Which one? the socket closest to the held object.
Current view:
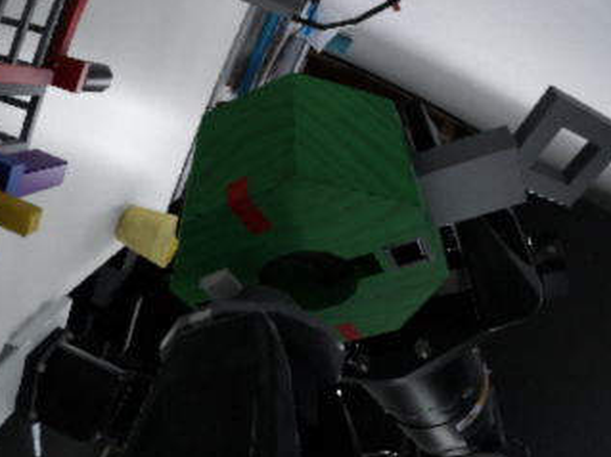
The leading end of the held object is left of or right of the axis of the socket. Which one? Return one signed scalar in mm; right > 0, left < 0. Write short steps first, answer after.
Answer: Leading end at (254, 313), socket at (308, 283)
Gap along the axis ≈ 8.2 mm
Pushed straight in, it lands at (255, 285)
Its miss has a component of 53.2 px left
Scale that way ≈ 4.03 px/mm
Offset = 53.2 / 4.03 = 13.2 mm
Answer: -13.2
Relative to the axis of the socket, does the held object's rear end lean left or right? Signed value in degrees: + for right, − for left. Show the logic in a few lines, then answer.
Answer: Leading end at (254, 313)
10 mm back along its center line: (253, 347)
If it were straight, that would be at (252, 350)
The difference has a component of 0.7 px right
At about 4.35 px/mm, that's 0.7 / 4.35 = 0.2 mm
Its rear end leans asin(0.2 / 10) = 1° that way, so its leading end points left
Answer: 1
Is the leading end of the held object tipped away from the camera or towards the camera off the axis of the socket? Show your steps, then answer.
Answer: If it were straight, the held object would be seen about 58° from end-on
It's seen about 51° from end-on
Its rear end leans 58 - 51 = 7° towards the camera, so its leading end points away from the camera
Answer: Away
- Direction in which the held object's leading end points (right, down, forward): [0.04, -0.77, 0.63]
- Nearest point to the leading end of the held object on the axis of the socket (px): (309, 311)
